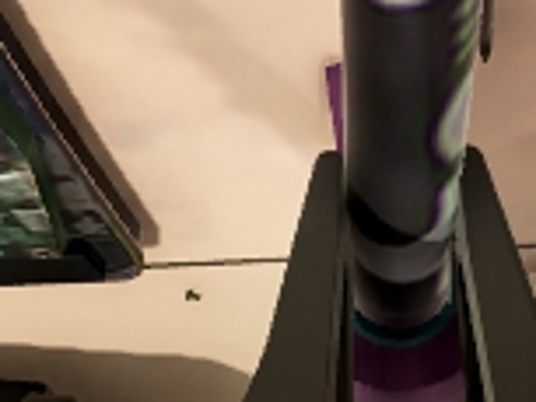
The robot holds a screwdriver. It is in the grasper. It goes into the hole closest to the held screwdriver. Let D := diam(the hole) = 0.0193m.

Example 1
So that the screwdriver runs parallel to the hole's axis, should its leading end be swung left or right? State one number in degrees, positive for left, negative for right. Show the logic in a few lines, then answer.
Leading end at (399, 284)
50 mm back along its center line: (405, 115)
If it were straight, that would be at (377, 116)
The difference has a component of 28.0 px right
At about 7.86 px/mm, that's 28.0 / 7.86 = 3.6 mm
Its tail end leans asin(3.6 / 50) = 4° that way, so its leading end points left
Answer: -4

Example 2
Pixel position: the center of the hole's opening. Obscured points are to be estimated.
(399, 292)

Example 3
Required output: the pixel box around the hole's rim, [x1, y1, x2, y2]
[347, 246, 451, 340]

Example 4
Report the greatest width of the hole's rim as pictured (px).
105 px

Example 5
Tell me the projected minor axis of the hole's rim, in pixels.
94 px

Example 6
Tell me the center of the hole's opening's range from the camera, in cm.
14.6 cm

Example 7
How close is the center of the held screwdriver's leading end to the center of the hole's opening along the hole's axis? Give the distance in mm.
3.1 mm

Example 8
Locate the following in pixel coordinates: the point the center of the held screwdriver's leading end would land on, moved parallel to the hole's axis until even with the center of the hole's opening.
(400, 291)

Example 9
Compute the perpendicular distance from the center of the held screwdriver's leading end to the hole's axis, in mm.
0.2 mm
